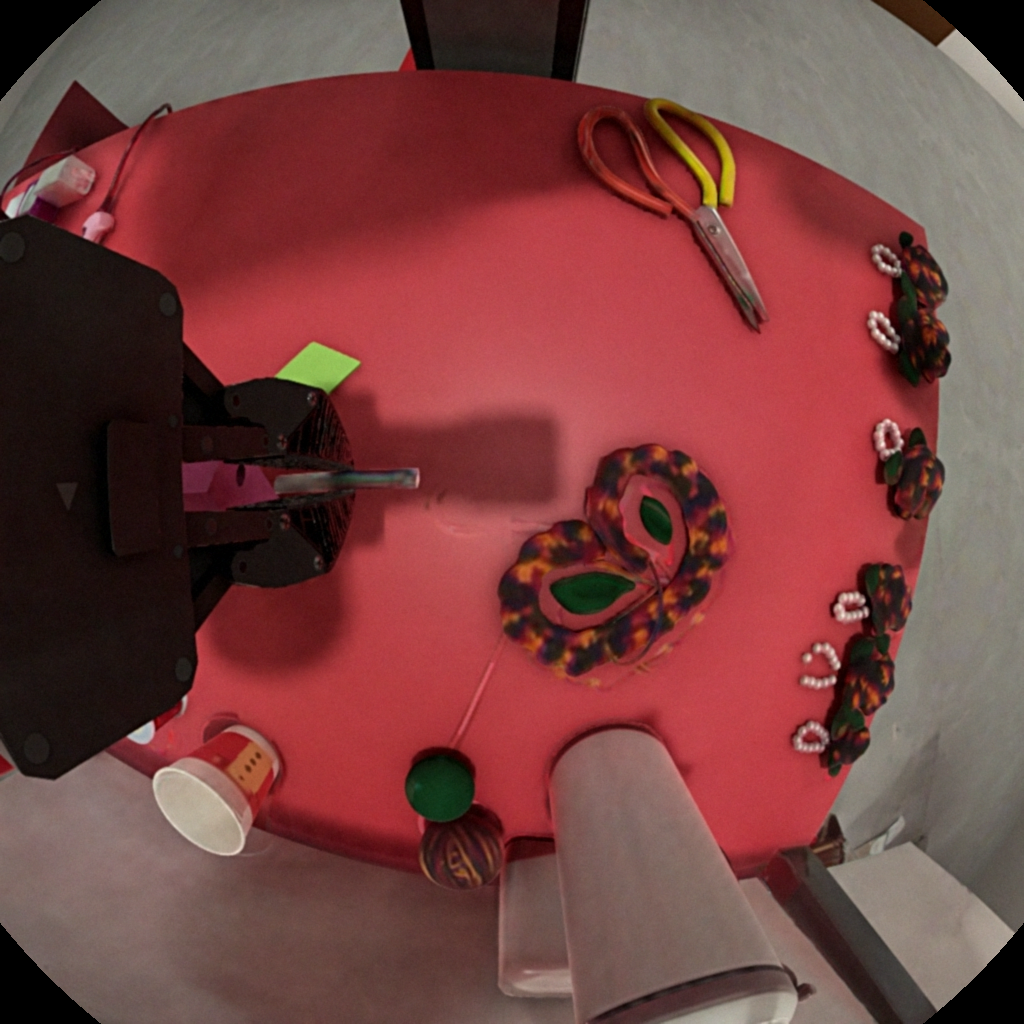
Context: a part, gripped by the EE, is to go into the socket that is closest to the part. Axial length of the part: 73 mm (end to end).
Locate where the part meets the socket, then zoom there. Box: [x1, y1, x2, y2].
[190, 380, 350, 540]
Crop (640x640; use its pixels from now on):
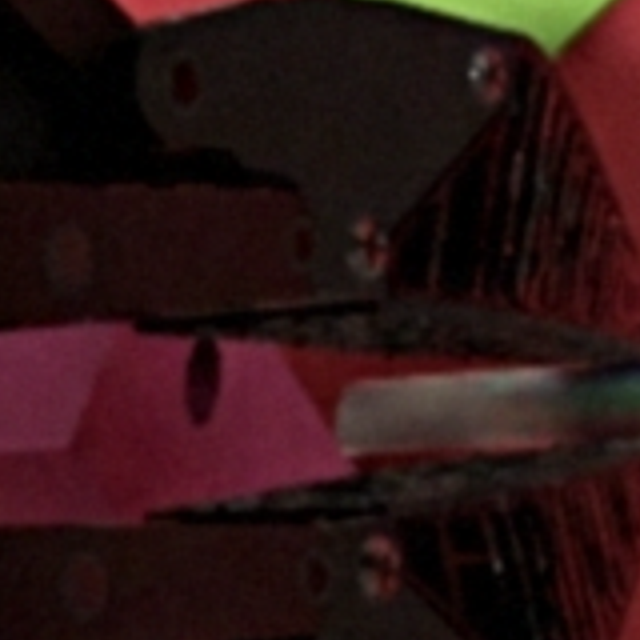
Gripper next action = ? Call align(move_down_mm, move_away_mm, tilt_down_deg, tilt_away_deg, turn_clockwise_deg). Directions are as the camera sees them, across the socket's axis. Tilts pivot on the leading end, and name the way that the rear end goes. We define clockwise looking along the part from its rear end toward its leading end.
align(-5.4, 1.7, 1, 6, 0)
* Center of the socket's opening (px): [203, 379]
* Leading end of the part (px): [349, 418]
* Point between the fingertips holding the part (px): [624, 400]
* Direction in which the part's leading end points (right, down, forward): [-0.99, 0.02, 0.10]
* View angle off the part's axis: 55°
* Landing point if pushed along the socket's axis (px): [197, 423]
